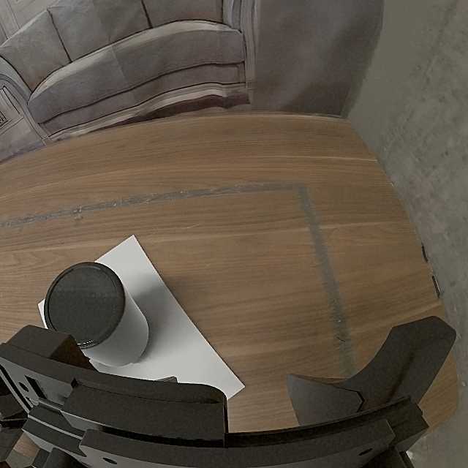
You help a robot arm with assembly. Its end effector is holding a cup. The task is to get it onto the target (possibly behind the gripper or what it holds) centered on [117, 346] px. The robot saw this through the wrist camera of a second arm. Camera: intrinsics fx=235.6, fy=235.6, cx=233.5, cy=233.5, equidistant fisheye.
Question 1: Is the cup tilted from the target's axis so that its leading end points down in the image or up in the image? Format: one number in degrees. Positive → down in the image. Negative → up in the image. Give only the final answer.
10
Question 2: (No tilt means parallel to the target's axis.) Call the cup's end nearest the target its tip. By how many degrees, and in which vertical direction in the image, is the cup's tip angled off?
10° down
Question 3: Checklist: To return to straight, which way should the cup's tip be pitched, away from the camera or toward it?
The tip should be pitched 4° toward the camera.
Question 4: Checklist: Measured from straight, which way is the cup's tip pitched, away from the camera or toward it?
The tip is pitched 4° away from the camera.
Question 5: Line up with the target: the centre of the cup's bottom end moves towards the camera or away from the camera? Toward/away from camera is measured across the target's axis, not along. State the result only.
Away
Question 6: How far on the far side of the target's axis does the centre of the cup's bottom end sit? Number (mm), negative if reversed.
-3.3
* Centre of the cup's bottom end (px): [115, 332]
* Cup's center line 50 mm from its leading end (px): [101, 320]
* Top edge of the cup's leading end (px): [124, 301]
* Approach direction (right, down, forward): [-0.01, 0.50, 0.86]
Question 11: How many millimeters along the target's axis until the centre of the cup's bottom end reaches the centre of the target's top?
Can't tell exactly from this far: probably 0 to 30 mm. A closer look would settle it.
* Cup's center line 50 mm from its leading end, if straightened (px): [96, 326]
